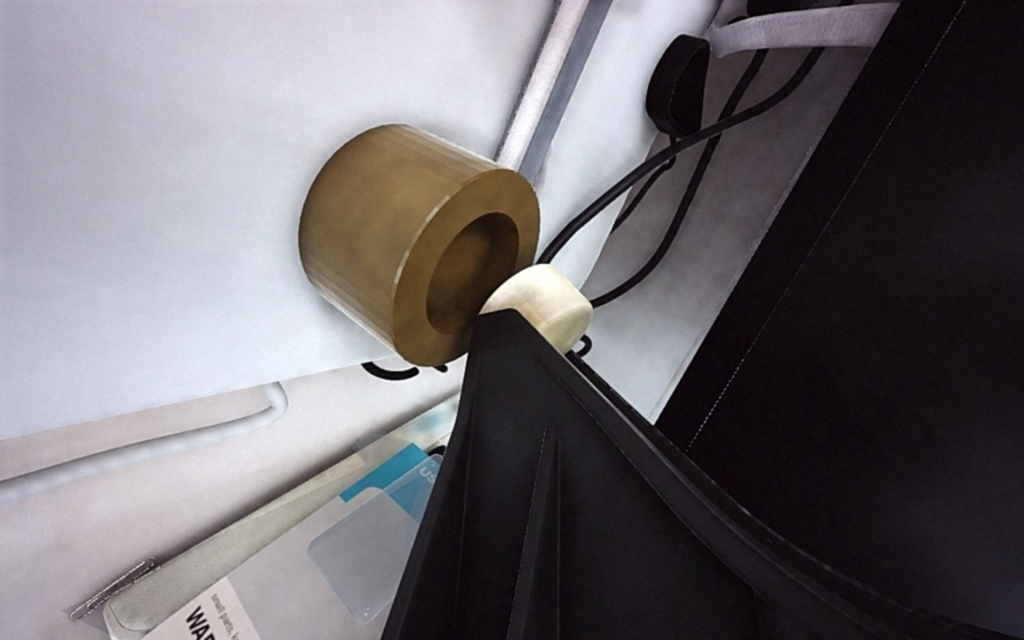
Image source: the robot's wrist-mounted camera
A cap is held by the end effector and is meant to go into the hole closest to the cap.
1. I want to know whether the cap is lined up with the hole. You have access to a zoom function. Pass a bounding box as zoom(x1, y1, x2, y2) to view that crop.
zoom(380, 210, 640, 470)
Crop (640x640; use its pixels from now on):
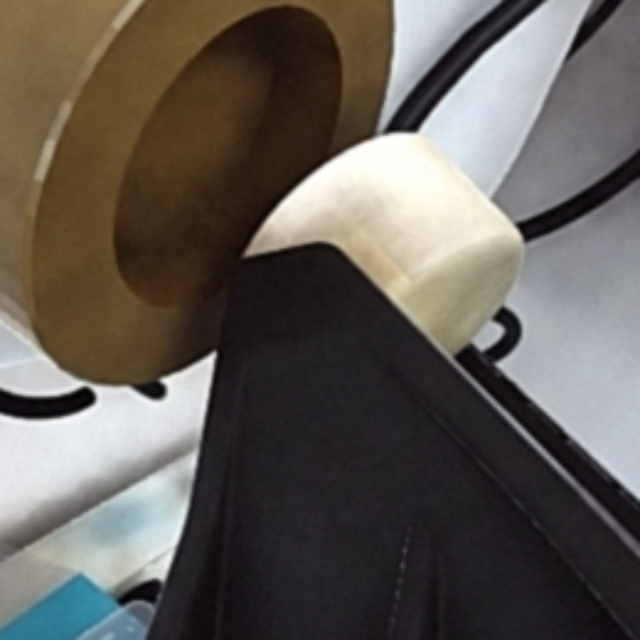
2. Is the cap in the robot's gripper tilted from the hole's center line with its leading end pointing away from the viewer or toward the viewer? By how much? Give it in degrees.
1° away
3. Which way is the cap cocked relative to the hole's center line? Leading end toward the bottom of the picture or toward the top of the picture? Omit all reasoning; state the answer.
up
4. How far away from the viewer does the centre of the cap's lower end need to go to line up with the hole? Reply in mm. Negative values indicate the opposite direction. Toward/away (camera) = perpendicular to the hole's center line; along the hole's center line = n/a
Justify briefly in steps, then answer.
Leading end at [337, 230], hole at [237, 164]
Gap along the axis ≈ 5.4 mm
Pushed straight in, it lands at [302, 208]
Its miss has a component of 78.4 px away from the viewer
Scale that way ≈ 4.36 px/mm
Offset = 78.4 / 4.36 = 18.0 mm
Final answer: -18.0
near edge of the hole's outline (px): [151, 111]
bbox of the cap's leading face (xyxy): [231, 131, 436, 319]
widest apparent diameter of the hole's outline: 335 px
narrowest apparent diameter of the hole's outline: 177 px
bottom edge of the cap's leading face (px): [249, 317]
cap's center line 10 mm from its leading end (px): [390, 289]
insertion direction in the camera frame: [-0.77, -0.48, 0.42]
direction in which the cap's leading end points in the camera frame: [-0.59, -0.69, 0.41]
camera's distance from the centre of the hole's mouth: 11.6 cm
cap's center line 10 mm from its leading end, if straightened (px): [405, 271]
